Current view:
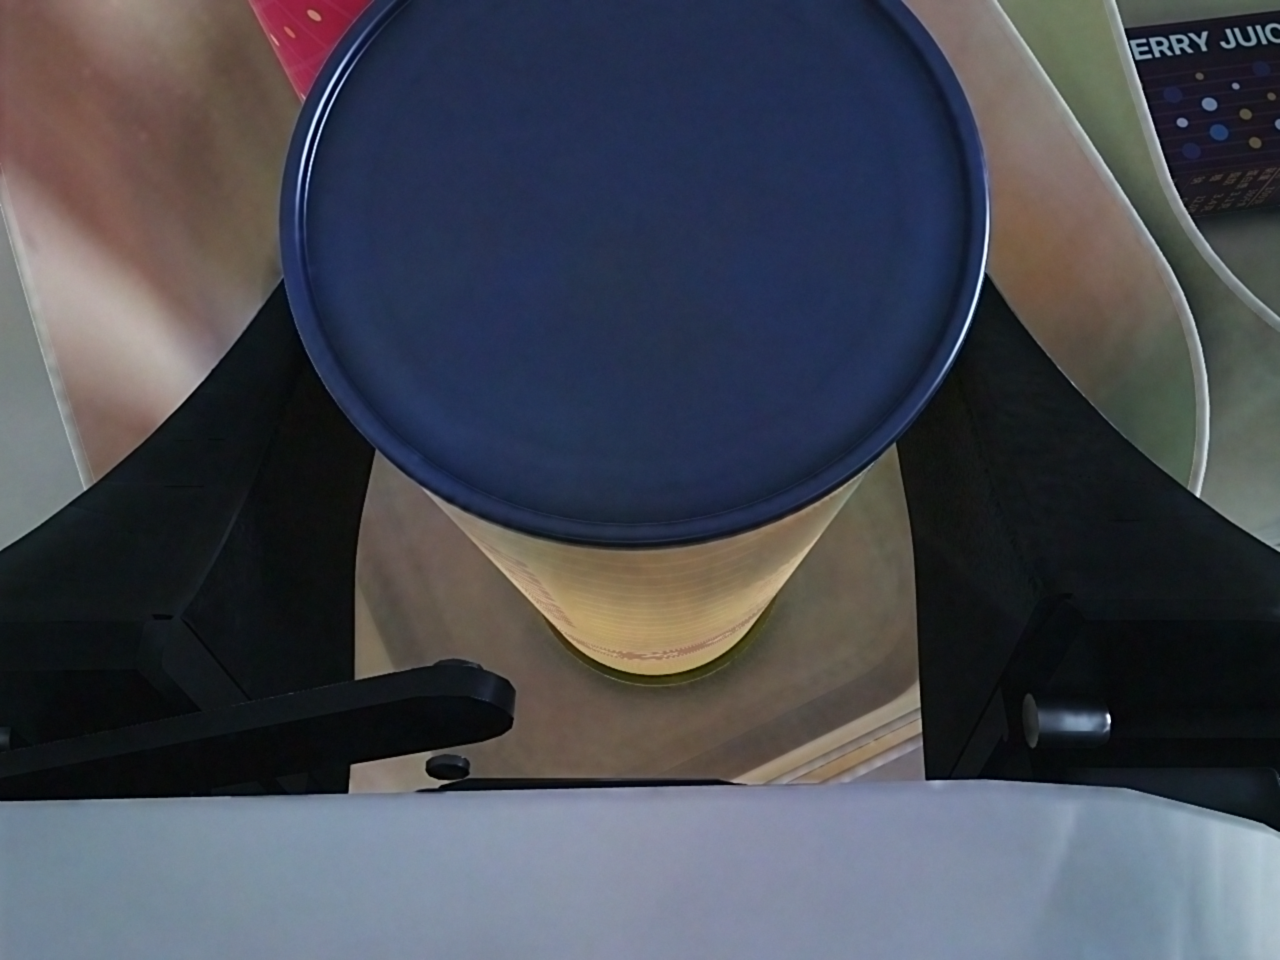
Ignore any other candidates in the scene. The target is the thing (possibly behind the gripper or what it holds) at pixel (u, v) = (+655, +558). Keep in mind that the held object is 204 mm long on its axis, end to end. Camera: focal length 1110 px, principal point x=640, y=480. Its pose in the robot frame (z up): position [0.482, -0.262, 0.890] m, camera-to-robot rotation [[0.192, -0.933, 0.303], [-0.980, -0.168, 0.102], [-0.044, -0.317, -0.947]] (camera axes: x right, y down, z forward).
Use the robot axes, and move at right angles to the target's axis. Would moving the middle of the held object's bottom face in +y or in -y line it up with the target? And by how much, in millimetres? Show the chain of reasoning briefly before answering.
Move right ≈ 0.3 mm, along [0.19, -0.98, 0.00]
Move down in the image ≈ -0.2 mm, along [-0.98, -0.19, 0.00]
y: 0.3 × -0.98 + -0.2 × -0.19 = -0.3 mm
Answer: -y, 0.3 mm
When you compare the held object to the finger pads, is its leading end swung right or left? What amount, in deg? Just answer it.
Left, 1°
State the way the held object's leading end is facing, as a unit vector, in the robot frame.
[0.09, 0.04, -1.00]
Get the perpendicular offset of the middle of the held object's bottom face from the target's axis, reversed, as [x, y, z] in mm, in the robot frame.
[0.3, -0.3, 0.0]
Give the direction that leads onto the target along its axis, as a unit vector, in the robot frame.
[0.00, 0.00, -1.00]
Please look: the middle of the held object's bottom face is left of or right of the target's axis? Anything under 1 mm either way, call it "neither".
neither
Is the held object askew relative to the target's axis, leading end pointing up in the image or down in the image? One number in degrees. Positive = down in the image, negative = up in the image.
-5
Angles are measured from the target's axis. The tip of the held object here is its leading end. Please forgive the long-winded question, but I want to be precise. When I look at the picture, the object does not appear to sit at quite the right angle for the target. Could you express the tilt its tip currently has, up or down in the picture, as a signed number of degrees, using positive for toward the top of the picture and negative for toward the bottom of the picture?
+5°
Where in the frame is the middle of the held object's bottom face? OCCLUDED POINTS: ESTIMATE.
x=653, y=551
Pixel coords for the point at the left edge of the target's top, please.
x=529, y=559
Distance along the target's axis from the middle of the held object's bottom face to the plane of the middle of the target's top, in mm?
Hard to tell when looking along the axis: roughly 1 to 33 mm. A look from the side would settle it.
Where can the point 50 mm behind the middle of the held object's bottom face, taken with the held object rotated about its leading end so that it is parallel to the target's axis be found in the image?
x=646, y=496
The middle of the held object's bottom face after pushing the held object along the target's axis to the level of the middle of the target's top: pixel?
x=654, y=559
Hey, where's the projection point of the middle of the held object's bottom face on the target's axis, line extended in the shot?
x=654, y=551
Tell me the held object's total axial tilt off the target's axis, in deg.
6°
